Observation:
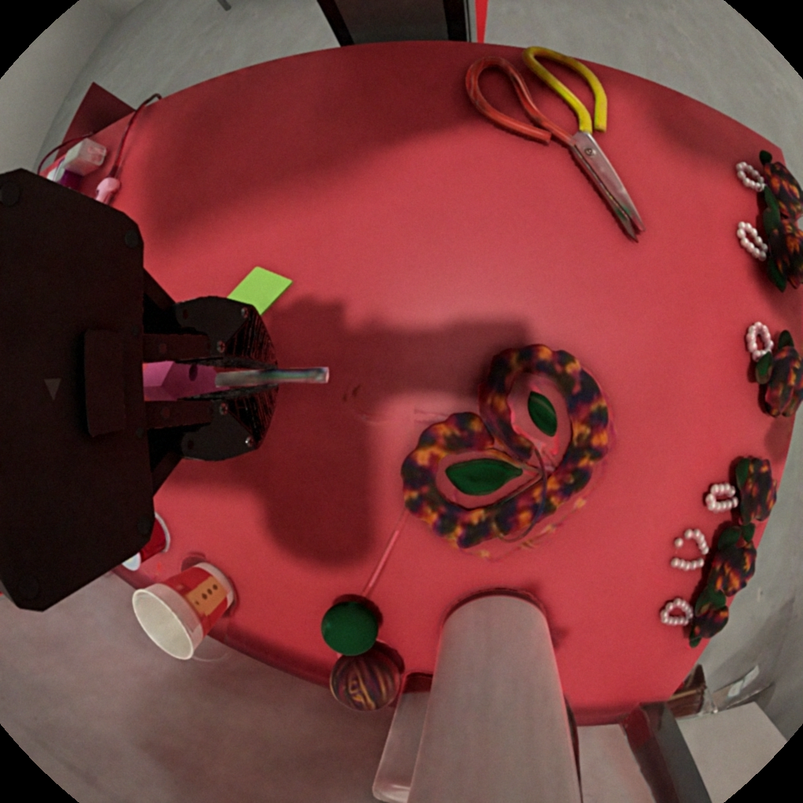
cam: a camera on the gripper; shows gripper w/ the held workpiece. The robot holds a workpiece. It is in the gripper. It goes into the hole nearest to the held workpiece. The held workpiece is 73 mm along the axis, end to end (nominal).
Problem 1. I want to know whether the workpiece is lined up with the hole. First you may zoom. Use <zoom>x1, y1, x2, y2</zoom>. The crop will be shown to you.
<zoom>180, 320, 280, 420</zoom>
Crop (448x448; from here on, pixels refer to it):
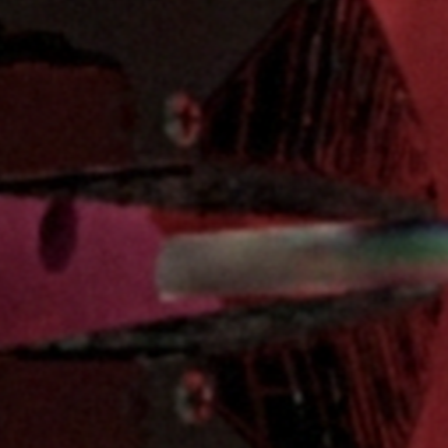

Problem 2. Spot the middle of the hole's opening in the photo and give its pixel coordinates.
(58, 233)

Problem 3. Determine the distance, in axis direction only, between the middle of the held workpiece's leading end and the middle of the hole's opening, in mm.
23.1

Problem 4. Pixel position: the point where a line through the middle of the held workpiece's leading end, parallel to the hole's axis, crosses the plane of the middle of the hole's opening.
(51, 271)

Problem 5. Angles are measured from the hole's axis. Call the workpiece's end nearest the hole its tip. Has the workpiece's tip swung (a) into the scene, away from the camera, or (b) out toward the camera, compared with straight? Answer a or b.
b

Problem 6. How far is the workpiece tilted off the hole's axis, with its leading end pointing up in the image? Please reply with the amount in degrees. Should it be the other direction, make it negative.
-1.1

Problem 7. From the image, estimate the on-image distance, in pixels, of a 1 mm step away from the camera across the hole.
4.6

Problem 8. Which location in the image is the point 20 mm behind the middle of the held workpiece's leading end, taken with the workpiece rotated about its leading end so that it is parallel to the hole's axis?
(280, 264)

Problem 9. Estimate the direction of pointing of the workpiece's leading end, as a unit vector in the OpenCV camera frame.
[-0.99, 0.02, 0.10]

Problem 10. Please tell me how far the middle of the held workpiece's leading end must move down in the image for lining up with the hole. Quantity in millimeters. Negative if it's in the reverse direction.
-5.5

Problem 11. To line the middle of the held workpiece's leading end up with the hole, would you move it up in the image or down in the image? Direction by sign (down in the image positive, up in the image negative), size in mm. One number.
-5.5

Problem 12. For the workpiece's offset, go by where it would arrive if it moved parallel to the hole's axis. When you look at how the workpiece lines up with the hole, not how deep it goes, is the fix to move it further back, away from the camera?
Yes

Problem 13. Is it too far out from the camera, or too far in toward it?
Too far in toward the camera, 1.7 mm.
